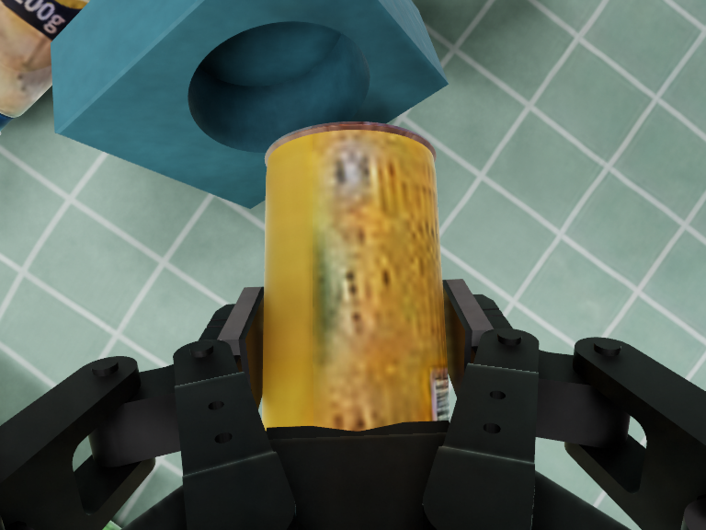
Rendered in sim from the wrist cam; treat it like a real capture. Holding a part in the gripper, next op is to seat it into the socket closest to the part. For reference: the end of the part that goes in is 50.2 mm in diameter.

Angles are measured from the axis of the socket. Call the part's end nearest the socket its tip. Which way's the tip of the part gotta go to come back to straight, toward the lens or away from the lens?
Away
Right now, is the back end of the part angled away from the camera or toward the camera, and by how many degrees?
Away from the camera, 10 degrees
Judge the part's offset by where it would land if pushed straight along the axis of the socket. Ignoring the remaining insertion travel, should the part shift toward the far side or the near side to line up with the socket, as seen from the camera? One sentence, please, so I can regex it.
It should shift toward the near side.
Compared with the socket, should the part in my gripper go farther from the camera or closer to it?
It should go closer to the camera.
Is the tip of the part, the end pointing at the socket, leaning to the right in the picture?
Yes
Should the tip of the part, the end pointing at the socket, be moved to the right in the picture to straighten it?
No
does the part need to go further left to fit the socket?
yes
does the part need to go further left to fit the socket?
yes
